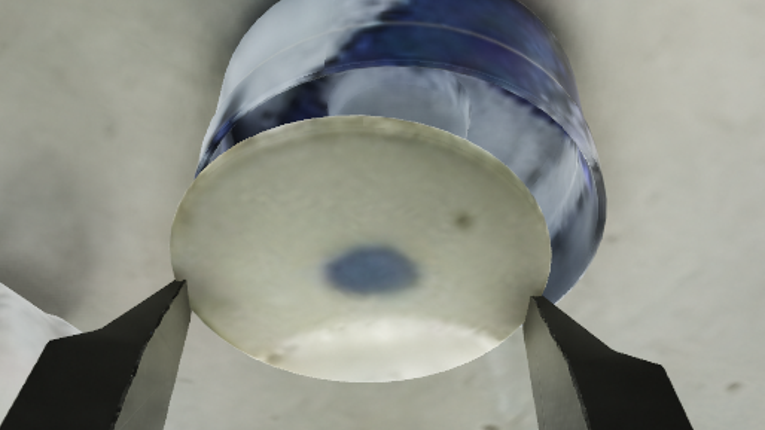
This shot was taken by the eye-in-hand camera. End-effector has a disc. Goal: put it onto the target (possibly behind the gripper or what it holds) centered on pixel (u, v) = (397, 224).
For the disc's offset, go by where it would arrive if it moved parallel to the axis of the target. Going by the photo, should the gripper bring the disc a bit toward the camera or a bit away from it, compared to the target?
A bit toward the camera, 5.7 mm.
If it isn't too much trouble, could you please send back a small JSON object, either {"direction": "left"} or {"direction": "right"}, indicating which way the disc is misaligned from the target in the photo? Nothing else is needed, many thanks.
{"direction": "left"}
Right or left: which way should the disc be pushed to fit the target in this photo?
It should be pushed to the right.
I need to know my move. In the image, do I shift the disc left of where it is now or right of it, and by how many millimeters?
Right of it, 5.5 mm
